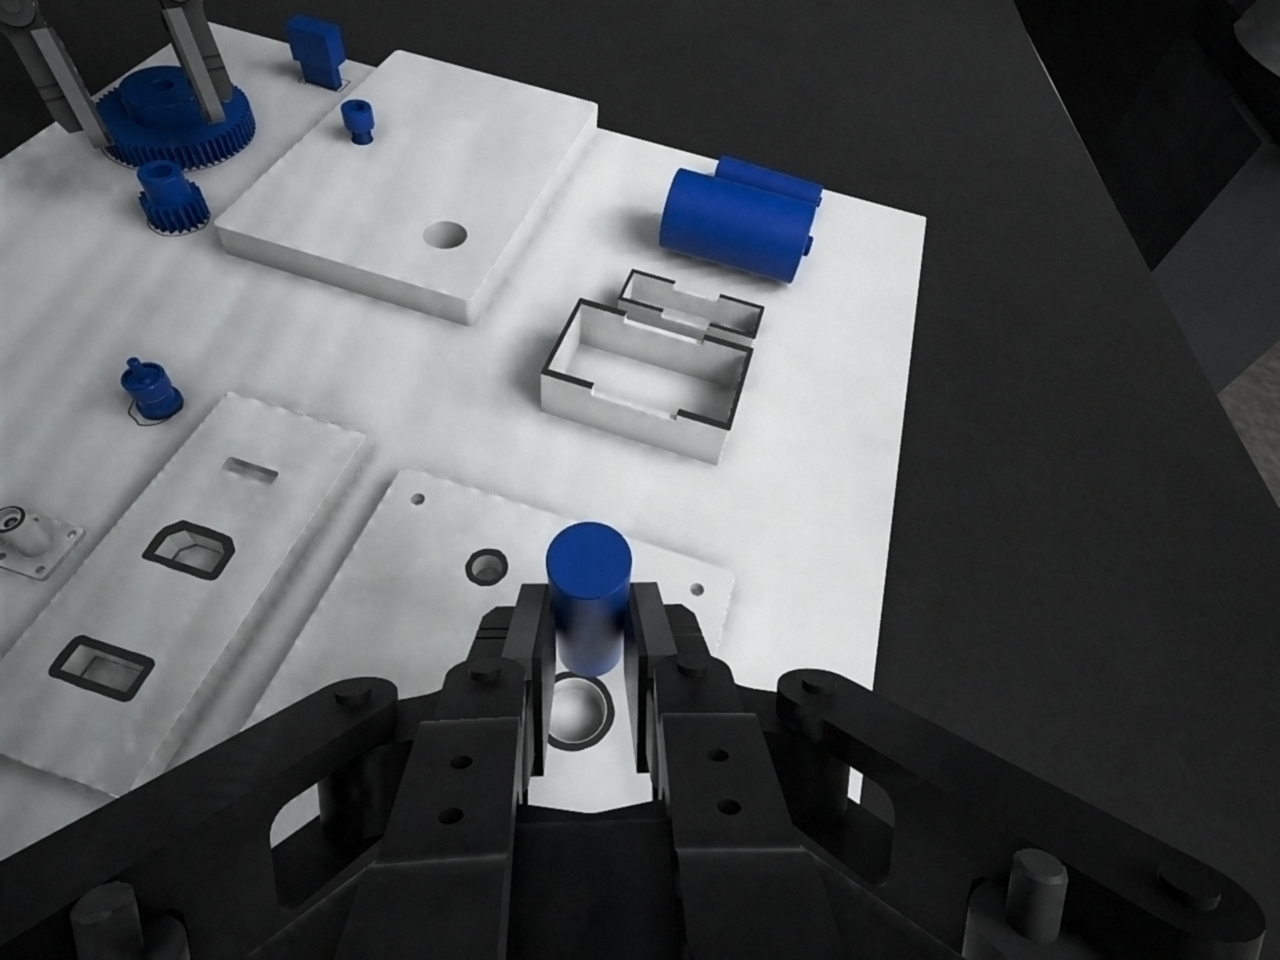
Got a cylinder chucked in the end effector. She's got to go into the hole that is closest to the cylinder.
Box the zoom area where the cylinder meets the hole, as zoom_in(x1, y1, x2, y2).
zoom_in(410, 490, 710, 790)
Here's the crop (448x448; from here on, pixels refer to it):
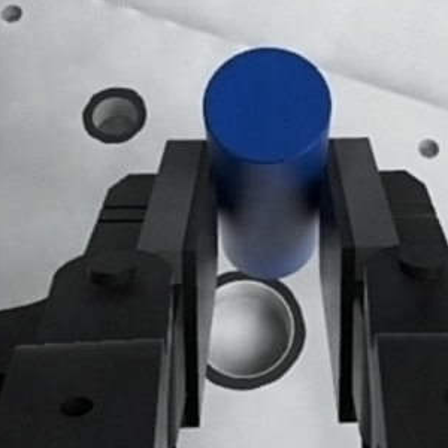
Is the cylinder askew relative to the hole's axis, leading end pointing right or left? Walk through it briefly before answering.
Leading end at [269, 231]
30 mm back along its center line: [268, 161]
If it were straight, that would be at [280, 151]
The difference has a component of 11.0 px left
At about 7.18 px/mm, that's 11.0 / 7.18 = 1.5 mm
Its top leans asin(1.5 / 30) = 3° that way, so its leading end points right
=> right
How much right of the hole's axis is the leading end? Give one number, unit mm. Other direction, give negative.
2.2
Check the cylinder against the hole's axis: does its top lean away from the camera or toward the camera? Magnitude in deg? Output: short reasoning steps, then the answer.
Leading end at [269, 231]
30 mm back along its center line: [268, 161]
If it were straight, that would be at [280, 151]
The difference has a component of 11.7 px toward the camera
At about 6.56 px/mm, that's 11.7 / 6.56 = 1.8 mm
Its top leans asin(1.8 / 30) = 3° that way, so its leading end points away from the camera
=> toward, 3°
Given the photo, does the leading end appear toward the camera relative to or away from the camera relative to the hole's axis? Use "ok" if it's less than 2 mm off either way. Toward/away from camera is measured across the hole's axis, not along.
away
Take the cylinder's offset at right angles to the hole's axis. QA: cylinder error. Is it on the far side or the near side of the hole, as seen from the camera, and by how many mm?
Far side, 7.6 mm
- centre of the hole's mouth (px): [244, 328]
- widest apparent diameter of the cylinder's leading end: 99 px
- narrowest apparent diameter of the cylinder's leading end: 95 px
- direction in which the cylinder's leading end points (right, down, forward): [-0.05, 0.52, 0.85]
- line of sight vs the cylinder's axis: 19°
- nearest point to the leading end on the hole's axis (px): [250, 275]
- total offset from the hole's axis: 7.9 mm
